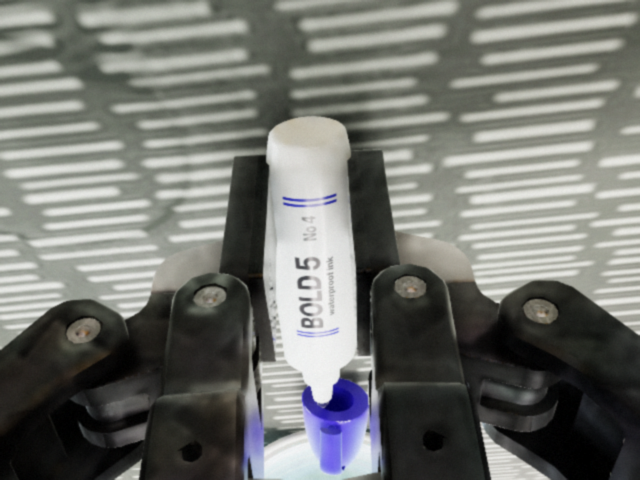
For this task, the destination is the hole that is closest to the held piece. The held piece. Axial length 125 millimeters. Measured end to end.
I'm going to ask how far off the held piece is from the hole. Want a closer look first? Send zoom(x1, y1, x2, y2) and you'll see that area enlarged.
zoom(280, 370, 380, 470)
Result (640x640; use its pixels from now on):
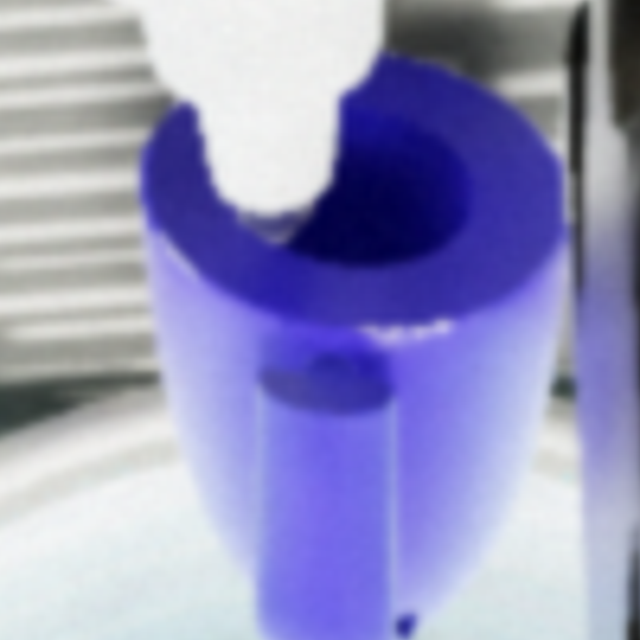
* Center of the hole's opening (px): [354, 188]
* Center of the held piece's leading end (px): [276, 235]
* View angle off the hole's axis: 26°
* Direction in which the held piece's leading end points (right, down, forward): [0.03, 0.61, 0.79]
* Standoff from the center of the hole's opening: 0.8 mm
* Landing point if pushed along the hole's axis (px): [276, 242]

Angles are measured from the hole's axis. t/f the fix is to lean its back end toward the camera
false

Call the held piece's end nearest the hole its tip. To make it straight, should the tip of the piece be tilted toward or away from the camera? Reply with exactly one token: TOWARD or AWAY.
TOWARD

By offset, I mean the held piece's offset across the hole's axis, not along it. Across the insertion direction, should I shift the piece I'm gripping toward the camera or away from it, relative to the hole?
I should shift it away from the camera.
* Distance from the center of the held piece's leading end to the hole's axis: 5.0 mm
